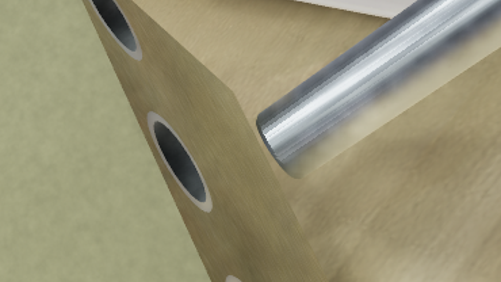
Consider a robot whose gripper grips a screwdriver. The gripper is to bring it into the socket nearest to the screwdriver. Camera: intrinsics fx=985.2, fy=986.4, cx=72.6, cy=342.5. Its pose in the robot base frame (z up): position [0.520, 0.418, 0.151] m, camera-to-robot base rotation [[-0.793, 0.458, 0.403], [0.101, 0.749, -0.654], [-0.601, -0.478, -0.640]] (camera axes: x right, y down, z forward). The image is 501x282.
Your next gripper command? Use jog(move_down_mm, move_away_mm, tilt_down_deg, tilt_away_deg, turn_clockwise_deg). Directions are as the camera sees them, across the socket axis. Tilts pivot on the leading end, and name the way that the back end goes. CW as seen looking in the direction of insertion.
jog(-5.3, -4.2, 3, 3, 0)

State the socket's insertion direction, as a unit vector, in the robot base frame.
[1.00, 0.00, 0.00]

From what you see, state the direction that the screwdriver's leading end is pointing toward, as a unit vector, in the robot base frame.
[1.00, -0.01, -0.08]

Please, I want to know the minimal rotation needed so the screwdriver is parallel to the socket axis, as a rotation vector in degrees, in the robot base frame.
[0, -4, 0]
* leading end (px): (276,149)
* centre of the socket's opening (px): (180,161)
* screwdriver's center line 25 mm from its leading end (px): (451,28)
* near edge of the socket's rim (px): (170,167)
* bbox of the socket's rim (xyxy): [153, 121, 206, 202]
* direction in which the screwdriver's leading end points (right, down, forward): [-0.74, 0.49, 0.45]
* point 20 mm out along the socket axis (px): (315,75)
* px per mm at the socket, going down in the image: 7.6
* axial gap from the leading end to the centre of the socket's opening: 11 mm
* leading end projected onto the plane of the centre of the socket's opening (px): (206,191)
